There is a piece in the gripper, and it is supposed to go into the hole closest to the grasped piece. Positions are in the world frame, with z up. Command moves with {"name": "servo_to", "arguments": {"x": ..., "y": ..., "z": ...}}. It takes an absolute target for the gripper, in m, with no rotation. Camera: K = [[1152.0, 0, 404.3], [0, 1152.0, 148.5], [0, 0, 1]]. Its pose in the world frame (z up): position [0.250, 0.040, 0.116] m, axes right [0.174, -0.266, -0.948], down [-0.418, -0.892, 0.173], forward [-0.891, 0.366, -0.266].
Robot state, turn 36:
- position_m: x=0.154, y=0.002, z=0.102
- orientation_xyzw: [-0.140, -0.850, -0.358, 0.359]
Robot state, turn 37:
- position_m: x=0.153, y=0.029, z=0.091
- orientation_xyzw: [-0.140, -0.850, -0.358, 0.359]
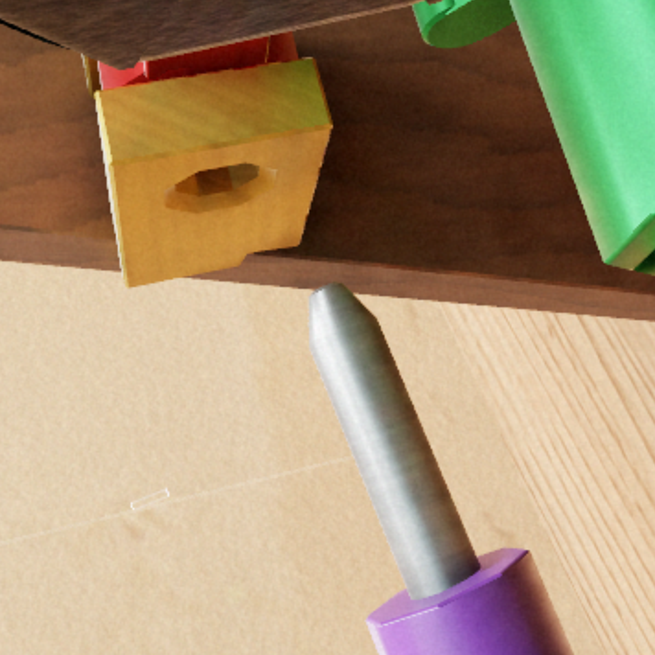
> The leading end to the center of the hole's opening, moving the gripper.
{"name": "servo_to", "arguments": {"x": 0.161, "y": 0.036, "z": 0.098}}
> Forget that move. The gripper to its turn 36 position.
{"name": "servo_to", "arguments": {"x": 0.154, "y": 0.002, "z": 0.102}}
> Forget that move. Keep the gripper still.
{"name": "servo_to", "arguments": {"x": 0.153, "y": 0.029, "z": 0.091}}
